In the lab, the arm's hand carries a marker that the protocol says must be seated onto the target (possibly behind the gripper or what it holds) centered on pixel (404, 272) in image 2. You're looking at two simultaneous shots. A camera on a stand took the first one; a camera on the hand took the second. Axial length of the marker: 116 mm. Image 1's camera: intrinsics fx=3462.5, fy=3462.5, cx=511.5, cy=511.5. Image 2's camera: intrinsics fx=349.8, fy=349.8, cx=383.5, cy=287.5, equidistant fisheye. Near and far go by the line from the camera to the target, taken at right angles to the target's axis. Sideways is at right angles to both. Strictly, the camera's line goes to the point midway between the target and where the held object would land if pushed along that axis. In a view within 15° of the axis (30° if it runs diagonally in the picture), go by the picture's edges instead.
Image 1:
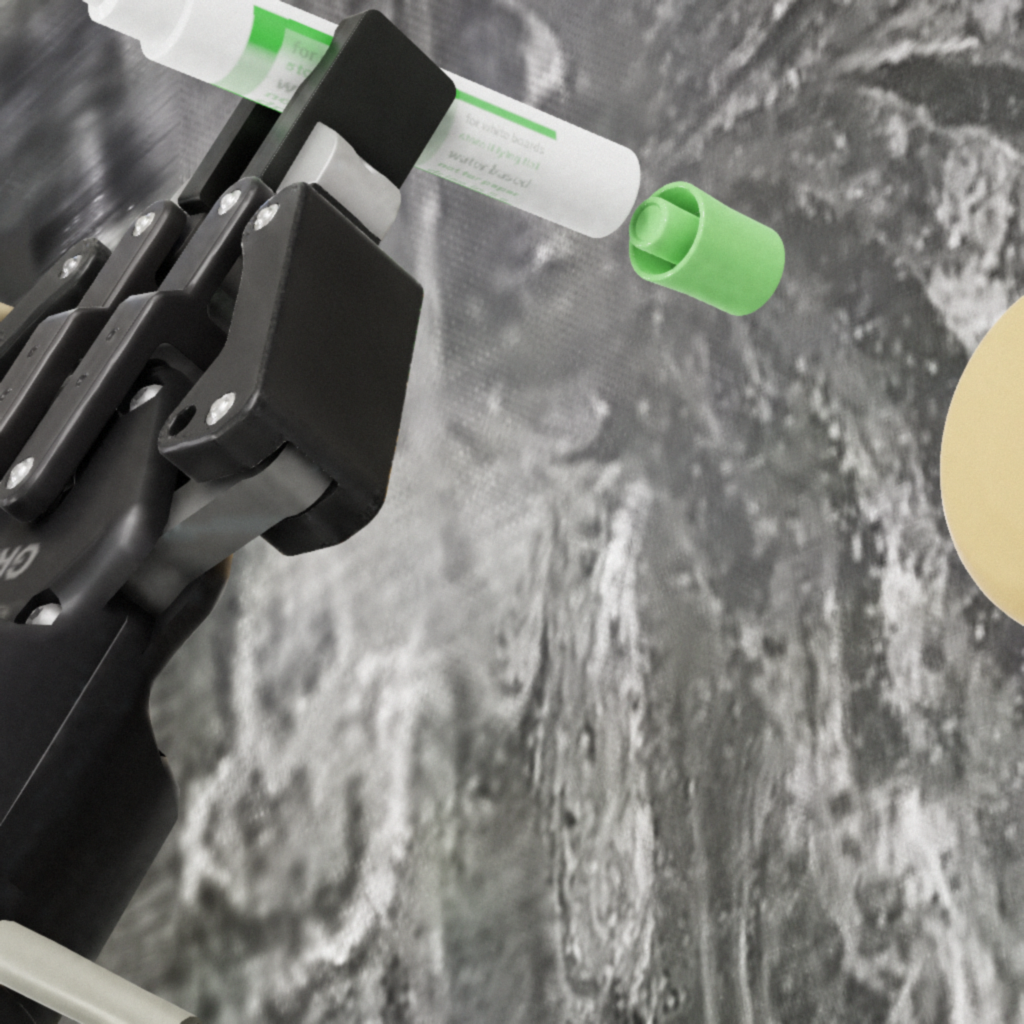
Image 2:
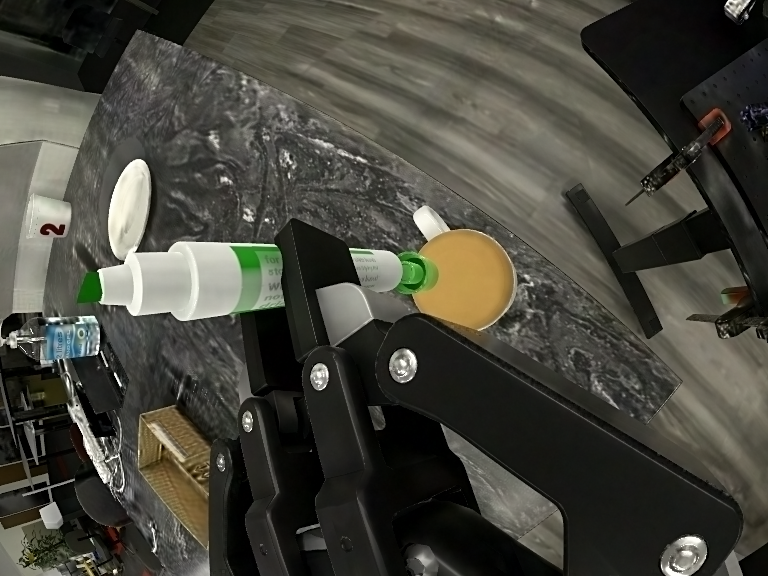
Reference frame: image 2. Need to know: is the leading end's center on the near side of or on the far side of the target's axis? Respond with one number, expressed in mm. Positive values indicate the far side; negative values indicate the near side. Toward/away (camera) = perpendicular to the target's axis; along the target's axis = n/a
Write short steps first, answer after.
Image 2: leading end at (385, 270), target at (404, 272)
Image 1: leading end at (612, 193), target at (646, 221)
Let g be the gap along the axis, d the offset away from image 2's camera, and s the offset downward in image 2
s ≈ 0.4 mm
In image 2 it looks 8.0 mm out along the axis: 0.33 g + 0.94 d = 8.0
In image 1 it looks 7.6 mm out along the axis: 0.78 g + 0.6 d + 0.2 s = 7.6
Solving: g = 4.2 mm, d = 7.0 mm
Final answer: 7.0

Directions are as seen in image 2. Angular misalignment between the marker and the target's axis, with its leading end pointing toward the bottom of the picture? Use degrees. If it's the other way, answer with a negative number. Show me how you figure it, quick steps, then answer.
Leading end at (385, 270)
50 mm back along its center line: (305, 274)
If it were straight, that would be at (319, 263)
The difference has a component of 12.6 px toward the bottom of the picture
At about 3.41 px/mm, that's 12.6 / 3.41 = 3.7 mm
Its tail end leans asin(3.7 / 50) = 4° that way, so its leading end points toward the top of the picture
Final answer: -4

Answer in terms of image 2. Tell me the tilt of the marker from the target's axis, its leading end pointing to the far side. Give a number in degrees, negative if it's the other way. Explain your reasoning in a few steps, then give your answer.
Leading end at (385, 270)
50 mm back along its center line: (305, 274)
If it were straight, that would be at (319, 263)
The difference has a component of 12.7 px to the far side
At about 2.79 px/mm, that's 12.7 / 2.79 = 4.6 mm
Its tail end leans asin(4.6 / 50) = 5° that way, so its leading end points to the near side
Final answer: -5

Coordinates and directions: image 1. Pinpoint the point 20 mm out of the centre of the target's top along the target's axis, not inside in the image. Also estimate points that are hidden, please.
(565, 183)

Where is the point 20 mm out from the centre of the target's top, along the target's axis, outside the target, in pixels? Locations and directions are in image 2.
(386, 270)

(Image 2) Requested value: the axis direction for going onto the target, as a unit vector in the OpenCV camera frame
[0.39, 0.00, 0.92]

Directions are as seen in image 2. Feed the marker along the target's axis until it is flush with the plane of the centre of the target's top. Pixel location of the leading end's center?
(388, 271)

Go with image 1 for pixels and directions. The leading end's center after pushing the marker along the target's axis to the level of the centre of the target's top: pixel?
(629, 202)
